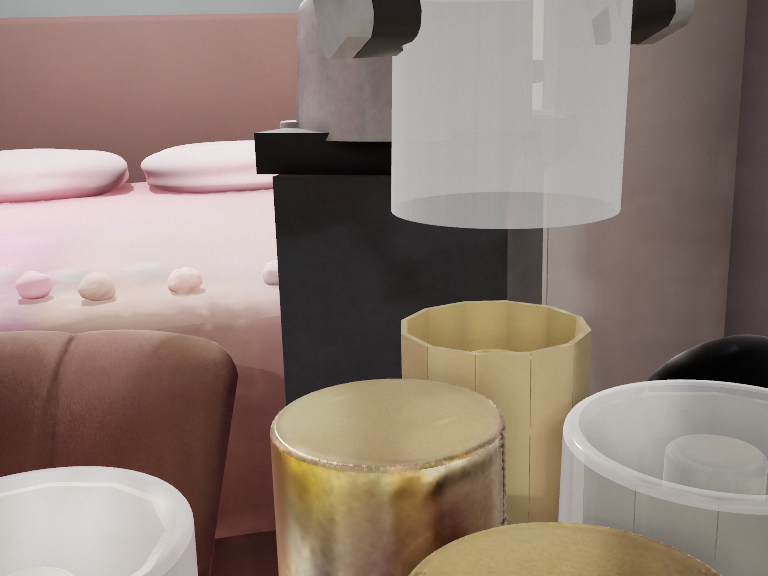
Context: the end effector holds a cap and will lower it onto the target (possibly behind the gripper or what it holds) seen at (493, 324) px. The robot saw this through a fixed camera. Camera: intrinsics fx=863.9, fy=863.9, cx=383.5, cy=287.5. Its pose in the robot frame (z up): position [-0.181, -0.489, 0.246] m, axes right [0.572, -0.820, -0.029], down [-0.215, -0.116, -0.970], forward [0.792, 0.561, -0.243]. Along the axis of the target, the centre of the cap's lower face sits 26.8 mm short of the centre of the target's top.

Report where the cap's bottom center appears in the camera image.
[503, 209]
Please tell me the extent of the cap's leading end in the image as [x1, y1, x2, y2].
[392, 192, 619, 229]
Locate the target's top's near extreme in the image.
[492, 354]
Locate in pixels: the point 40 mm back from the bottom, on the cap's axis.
[507, 15]
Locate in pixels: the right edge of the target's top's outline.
[590, 325]
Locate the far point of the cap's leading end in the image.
[503, 192]
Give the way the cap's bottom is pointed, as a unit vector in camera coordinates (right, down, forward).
[0.02, 0.97, 0.25]
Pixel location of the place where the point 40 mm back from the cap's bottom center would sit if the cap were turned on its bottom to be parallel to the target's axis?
[504, 15]
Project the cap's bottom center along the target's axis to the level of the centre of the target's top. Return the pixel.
[503, 327]
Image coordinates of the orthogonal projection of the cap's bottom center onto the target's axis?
[493, 207]
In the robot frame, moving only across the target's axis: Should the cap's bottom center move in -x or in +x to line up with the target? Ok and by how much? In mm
+x, 1.0 mm
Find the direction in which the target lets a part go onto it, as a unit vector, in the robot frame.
[0.00, 0.00, -1.00]
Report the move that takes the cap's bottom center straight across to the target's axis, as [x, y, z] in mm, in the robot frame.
[1.0, 3.0, 0.0]
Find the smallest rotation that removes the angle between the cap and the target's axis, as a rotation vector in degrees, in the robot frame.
[-1, 0, 0]
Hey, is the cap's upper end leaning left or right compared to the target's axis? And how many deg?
Right, 1°
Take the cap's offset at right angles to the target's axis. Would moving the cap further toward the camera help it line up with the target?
No
